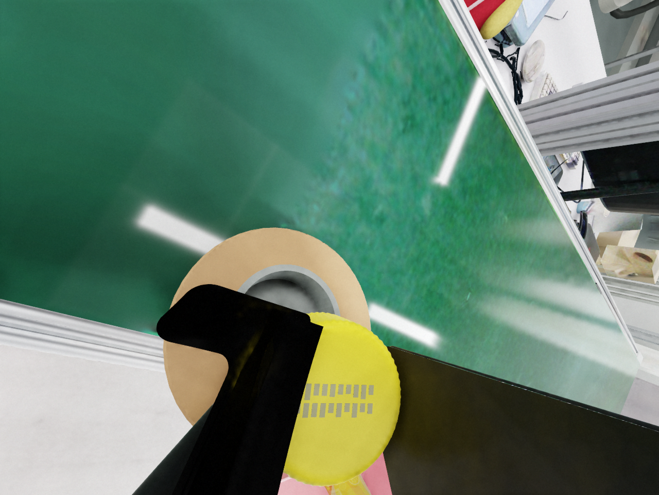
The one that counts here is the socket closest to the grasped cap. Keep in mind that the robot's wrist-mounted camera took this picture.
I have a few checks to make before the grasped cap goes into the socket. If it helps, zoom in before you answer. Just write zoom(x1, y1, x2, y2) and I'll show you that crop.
zoom(160, 115, 540, 495)
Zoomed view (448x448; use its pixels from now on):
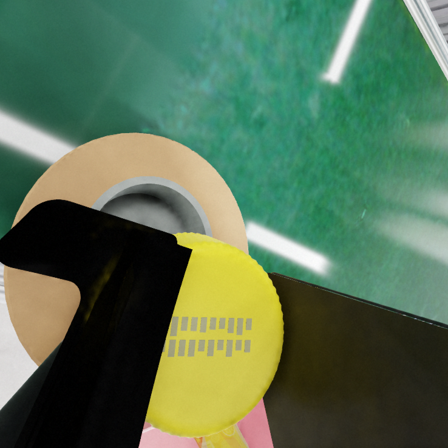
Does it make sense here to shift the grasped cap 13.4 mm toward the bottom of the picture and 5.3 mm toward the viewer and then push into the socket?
No. That move goes the wrong way. Tilt the grasped cap's rear end 11.7 deg toward the top of the picture and 15.2 deg away from the viewer, pivoting on its leading end. Shift the grasped cap 13.4 mm toward the top of the picture and 5.3 mm toward the viewer. Then push it straight in.
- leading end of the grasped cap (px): (184, 300)
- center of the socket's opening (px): (153, 244)
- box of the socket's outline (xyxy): [87, 183, 207, 316]
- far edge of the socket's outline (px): (207, 245)
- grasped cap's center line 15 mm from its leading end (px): (201, 326)
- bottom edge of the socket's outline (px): (151, 316)
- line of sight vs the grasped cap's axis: 20.7 deg
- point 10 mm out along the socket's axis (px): (169, 240)
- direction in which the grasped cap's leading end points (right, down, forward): [-0.26, 0.18, 0.95]
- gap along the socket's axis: 7.5 mm
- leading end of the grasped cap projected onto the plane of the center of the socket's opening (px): (171, 298)
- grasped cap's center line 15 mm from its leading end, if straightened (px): (219, 306)
